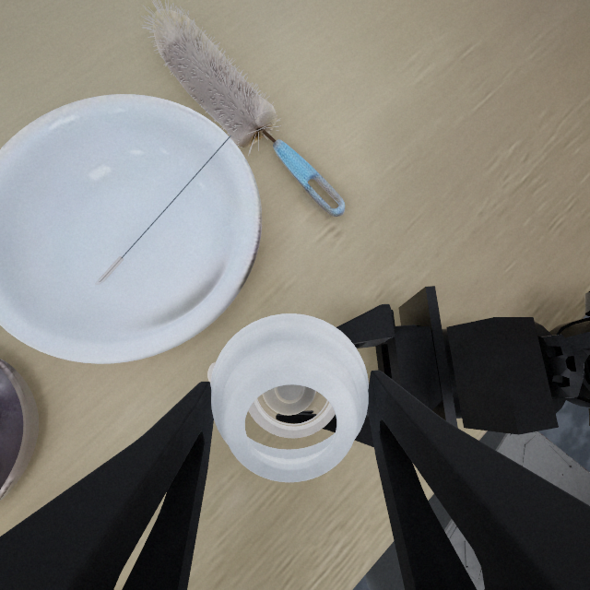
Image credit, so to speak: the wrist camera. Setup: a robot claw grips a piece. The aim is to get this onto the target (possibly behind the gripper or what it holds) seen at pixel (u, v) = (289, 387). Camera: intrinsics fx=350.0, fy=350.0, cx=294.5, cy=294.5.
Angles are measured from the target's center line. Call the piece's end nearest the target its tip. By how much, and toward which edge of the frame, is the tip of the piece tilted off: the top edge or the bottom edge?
25° toward the top edge
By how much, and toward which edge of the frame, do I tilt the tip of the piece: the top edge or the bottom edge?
25° toward the bottom edge
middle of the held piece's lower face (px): (289, 387)
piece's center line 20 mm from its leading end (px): (291, 420)
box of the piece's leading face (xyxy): [211, 312, 366, 455]
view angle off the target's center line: 2 degrees
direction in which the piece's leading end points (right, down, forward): [-0.03, -0.20, 0.98]
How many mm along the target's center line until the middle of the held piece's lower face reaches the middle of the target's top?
Unclear when looking along the axis: probably 14 to 29 mm. A side view would help.
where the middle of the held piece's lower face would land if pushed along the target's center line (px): (288, 386)
